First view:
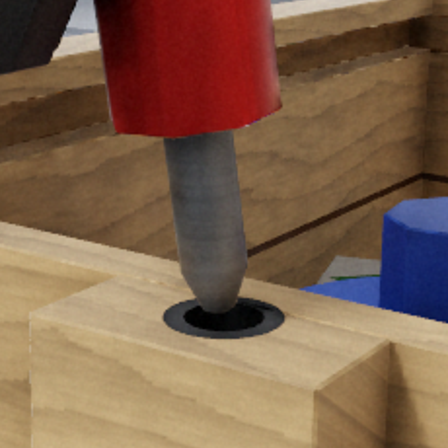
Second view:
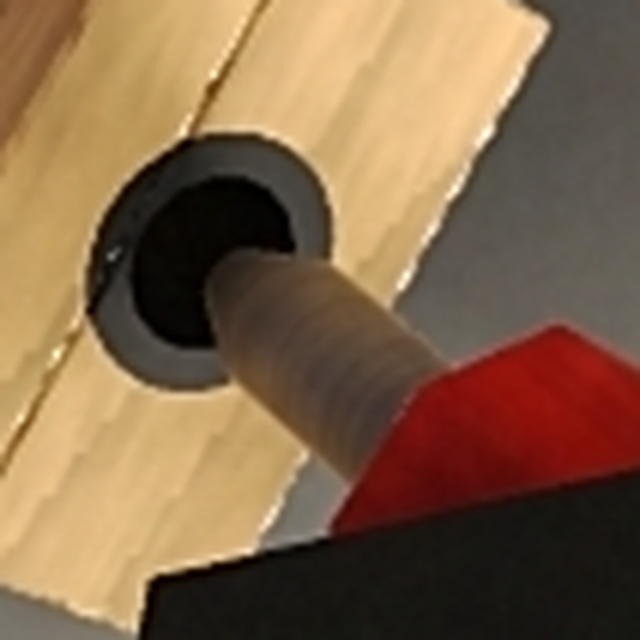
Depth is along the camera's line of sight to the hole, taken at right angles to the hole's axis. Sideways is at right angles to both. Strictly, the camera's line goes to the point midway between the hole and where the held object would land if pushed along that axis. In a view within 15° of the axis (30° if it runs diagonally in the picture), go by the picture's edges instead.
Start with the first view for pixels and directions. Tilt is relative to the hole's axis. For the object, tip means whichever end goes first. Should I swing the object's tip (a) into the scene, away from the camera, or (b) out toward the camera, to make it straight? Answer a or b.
b
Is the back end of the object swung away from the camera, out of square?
No
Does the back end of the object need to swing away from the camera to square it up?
Yes
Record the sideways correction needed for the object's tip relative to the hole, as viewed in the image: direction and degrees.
Left, 8°
